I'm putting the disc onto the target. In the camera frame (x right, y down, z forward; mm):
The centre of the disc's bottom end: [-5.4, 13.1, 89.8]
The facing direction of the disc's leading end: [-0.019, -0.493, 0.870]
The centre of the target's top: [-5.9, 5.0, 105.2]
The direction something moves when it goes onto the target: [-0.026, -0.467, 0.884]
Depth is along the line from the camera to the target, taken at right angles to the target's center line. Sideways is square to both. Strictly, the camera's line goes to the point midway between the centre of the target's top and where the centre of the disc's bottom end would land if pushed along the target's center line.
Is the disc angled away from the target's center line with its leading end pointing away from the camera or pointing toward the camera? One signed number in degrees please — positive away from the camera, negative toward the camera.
-2
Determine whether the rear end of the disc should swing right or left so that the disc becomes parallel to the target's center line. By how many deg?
0 degrees
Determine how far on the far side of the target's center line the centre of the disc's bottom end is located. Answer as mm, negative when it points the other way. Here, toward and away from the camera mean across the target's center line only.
-0.1
